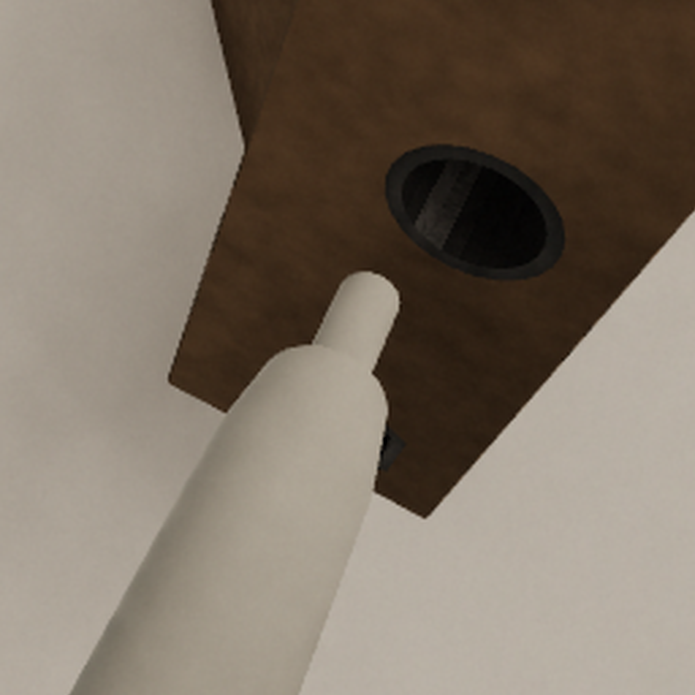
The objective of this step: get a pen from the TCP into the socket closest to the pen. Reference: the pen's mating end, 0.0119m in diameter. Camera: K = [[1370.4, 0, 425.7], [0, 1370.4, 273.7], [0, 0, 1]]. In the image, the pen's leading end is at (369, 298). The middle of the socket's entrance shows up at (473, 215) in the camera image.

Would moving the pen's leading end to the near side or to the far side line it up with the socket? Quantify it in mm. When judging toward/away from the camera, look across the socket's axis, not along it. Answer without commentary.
4 mm to the far side
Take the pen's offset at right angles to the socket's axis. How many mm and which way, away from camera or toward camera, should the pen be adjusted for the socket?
4 mm away from the camera.
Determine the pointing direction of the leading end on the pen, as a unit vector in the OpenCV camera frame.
[0.22, -0.53, 0.82]
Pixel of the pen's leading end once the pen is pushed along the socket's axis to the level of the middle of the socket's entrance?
(439, 166)
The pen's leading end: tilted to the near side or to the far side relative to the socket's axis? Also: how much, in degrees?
21° to the far side
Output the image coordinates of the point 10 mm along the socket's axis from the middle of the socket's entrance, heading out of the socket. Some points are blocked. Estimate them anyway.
(433, 296)
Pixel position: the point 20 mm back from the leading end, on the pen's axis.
(298, 451)
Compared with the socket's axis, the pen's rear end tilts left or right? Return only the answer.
right
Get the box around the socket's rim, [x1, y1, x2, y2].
[401, 158, 547, 268]
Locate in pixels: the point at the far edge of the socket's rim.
(451, 256)
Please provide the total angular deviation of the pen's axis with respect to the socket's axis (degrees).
21
